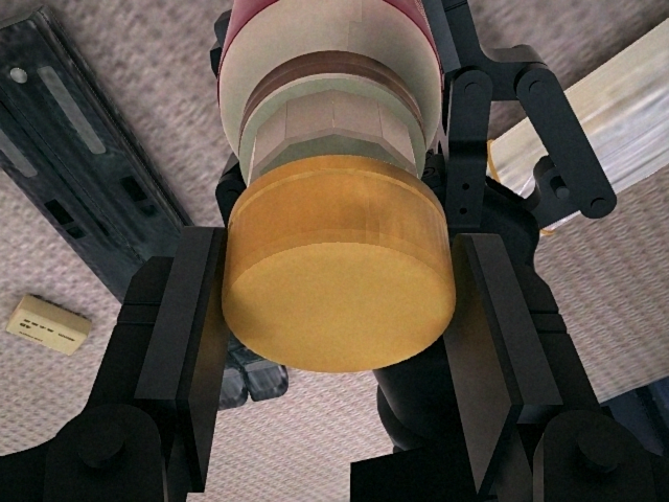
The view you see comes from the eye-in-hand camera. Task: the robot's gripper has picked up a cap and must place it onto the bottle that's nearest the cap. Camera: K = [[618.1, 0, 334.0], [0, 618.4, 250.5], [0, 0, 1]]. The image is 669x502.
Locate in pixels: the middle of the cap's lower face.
(337, 236)
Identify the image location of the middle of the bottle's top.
(334, 203)
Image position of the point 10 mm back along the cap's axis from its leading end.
(338, 279)
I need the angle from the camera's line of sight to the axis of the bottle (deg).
39
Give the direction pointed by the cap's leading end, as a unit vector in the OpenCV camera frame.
[-0.01, -0.76, 0.65]
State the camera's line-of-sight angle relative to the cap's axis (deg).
48
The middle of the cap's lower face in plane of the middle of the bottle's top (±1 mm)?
no
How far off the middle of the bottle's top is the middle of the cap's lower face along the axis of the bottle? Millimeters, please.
8 mm
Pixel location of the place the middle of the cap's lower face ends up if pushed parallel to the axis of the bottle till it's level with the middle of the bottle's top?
(336, 210)
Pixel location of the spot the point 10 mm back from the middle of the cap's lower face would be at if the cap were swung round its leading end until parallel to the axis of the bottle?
(338, 275)
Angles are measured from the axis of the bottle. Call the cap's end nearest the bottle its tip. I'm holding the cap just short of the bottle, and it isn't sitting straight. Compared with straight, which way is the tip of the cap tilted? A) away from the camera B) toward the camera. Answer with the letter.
B
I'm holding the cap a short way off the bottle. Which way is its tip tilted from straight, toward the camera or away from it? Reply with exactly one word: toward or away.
toward
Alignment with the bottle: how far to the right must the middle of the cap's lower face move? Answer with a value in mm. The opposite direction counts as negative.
0
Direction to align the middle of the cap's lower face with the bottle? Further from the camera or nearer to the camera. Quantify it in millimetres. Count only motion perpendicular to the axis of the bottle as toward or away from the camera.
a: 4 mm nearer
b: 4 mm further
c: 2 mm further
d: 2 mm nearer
d
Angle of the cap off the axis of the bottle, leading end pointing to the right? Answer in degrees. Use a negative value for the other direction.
1
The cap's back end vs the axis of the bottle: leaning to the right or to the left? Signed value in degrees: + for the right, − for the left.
-1
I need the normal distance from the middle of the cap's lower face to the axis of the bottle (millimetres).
2
